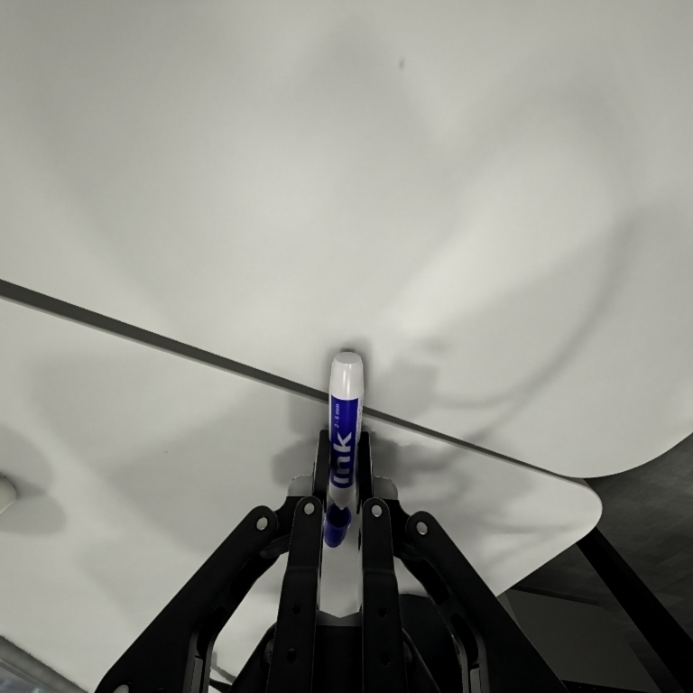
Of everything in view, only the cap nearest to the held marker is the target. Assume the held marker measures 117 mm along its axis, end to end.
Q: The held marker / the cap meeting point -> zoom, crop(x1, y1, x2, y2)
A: crop(280, 450, 380, 550)
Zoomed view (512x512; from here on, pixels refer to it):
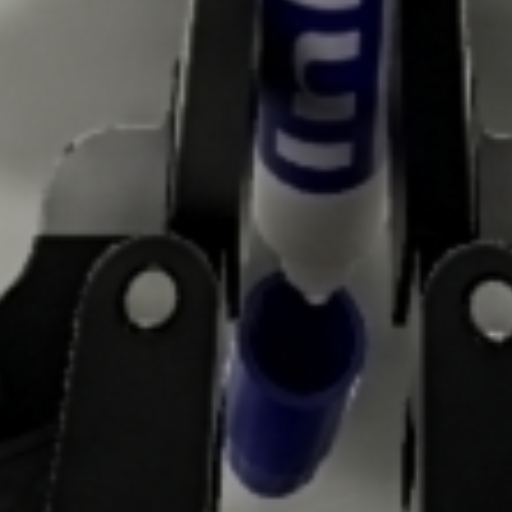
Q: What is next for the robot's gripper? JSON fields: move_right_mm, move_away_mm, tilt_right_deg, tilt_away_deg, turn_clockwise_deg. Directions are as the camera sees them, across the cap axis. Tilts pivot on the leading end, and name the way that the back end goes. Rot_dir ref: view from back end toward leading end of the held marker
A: {"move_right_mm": -0.3, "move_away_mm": 0.0, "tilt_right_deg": 8, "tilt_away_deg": 3, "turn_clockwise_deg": 0}
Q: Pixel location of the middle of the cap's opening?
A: [301, 334]
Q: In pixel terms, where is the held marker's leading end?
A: [316, 288]
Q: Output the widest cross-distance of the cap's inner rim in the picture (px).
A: 117
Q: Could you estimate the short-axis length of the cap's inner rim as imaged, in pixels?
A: 104
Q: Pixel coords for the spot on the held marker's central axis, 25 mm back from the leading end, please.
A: [322, 166]
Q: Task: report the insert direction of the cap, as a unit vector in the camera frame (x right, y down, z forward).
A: [-0.18, 0.89, 0.41]
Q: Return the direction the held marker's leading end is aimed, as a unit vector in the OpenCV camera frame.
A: [-0.04, 0.90, 0.42]
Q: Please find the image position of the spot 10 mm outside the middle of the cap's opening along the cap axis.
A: [314, 290]
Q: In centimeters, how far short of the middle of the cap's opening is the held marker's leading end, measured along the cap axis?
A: 1.05 cm
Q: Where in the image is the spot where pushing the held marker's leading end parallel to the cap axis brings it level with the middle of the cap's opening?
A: [303, 335]
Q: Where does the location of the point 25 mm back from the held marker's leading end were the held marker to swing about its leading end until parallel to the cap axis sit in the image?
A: [350, 167]
